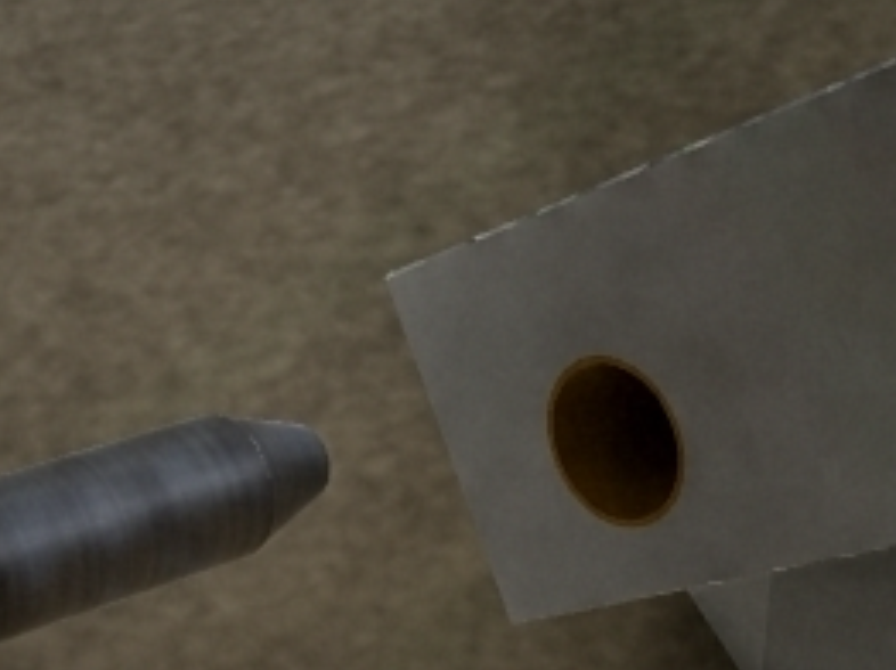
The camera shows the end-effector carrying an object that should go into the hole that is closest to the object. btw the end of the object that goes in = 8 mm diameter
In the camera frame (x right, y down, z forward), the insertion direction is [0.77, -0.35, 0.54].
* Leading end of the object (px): (307, 459)
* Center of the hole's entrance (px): (613, 442)
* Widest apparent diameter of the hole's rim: 163 px
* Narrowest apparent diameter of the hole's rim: 116 px
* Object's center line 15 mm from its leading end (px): (96, 527)
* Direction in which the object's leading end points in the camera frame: [0.75, -0.29, 0.59]
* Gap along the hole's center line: 23.9 mm
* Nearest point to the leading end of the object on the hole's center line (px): (329, 568)
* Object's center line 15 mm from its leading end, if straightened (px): (93, 546)
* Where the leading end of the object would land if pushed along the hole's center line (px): (597, 341)

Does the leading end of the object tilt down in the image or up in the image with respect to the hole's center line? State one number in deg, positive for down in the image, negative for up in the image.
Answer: 3.2

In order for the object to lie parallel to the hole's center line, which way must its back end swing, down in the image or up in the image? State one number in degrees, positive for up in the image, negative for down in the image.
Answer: -3.2

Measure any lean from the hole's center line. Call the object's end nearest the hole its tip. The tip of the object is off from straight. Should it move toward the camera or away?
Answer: toward

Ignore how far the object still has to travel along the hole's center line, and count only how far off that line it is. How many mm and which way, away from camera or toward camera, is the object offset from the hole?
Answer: 2.0 mm toward the camera.

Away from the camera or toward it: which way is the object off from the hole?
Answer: toward
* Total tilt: 4.7 deg
